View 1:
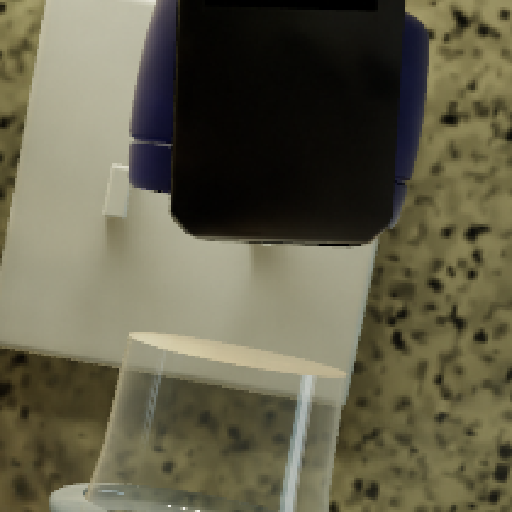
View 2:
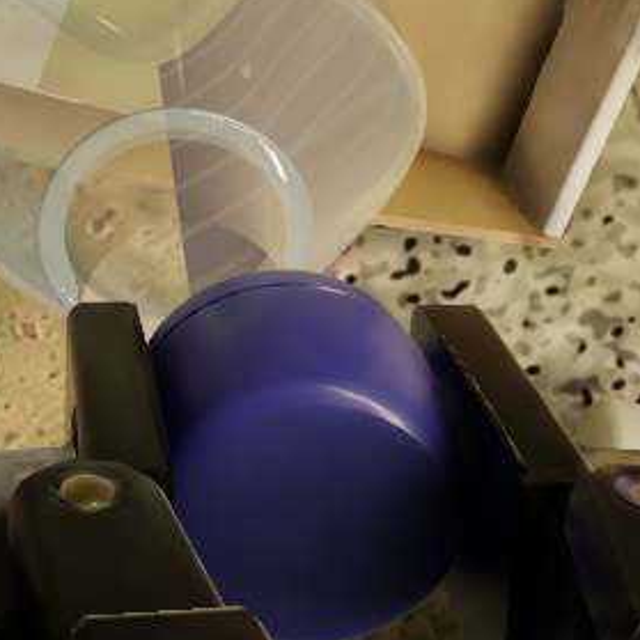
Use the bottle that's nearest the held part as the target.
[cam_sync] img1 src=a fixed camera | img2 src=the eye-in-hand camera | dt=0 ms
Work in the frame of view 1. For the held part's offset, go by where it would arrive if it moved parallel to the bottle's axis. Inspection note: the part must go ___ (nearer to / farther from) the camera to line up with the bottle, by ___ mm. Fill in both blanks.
Nearer to, 7.9 mm

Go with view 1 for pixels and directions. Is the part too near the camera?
No

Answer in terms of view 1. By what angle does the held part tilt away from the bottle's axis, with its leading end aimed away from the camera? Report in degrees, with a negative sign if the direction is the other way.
-1

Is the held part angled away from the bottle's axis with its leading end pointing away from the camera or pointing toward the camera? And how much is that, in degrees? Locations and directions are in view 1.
1° toward

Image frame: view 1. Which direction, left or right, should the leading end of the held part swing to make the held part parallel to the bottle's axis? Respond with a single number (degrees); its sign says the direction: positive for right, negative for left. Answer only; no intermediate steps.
-1
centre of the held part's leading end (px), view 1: (261, 208)
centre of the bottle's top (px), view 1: (237, 353)
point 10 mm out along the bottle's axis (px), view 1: (255, 258)
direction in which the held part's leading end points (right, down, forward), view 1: [-0.16, 0.98, 0.15]
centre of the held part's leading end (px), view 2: (274, 392)
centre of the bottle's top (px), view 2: (185, 315)
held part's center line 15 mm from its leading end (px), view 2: (298, 481)
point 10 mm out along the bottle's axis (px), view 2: (192, 365)
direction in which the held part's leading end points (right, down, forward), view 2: [0.02, -0.35, 0.94]
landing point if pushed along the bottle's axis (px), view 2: (257, 314)
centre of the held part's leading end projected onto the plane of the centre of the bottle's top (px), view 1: (235, 346)

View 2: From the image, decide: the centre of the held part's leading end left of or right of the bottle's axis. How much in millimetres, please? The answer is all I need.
7.8 mm right

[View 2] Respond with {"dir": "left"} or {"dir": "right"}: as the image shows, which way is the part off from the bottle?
{"dir": "right"}

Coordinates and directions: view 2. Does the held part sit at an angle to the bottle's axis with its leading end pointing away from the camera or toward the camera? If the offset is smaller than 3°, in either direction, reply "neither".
neither
